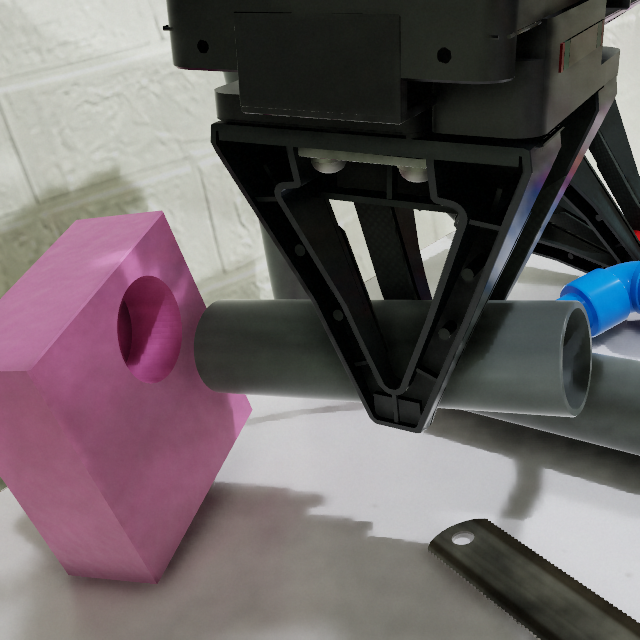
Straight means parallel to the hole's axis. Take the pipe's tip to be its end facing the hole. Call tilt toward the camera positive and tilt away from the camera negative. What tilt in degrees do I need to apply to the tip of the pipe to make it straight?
+6°
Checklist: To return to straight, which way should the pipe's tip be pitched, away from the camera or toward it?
The tip should be pitched 6° toward the camera.
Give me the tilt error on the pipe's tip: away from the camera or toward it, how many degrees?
Away from the camera, 6°
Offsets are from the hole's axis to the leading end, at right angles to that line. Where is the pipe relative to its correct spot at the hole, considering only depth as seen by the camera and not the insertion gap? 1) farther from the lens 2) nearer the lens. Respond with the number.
1
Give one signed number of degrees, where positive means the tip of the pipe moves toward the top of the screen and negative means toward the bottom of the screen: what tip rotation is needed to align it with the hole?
-3
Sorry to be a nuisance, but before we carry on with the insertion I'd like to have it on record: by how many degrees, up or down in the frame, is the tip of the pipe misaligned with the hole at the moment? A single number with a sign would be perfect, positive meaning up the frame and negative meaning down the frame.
+3°
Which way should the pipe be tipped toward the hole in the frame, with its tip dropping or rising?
dropping
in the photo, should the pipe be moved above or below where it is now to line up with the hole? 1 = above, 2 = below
1
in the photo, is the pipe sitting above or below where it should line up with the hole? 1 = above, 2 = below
2
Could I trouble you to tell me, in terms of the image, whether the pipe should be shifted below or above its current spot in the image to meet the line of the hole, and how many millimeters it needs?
Above, 5.4 mm
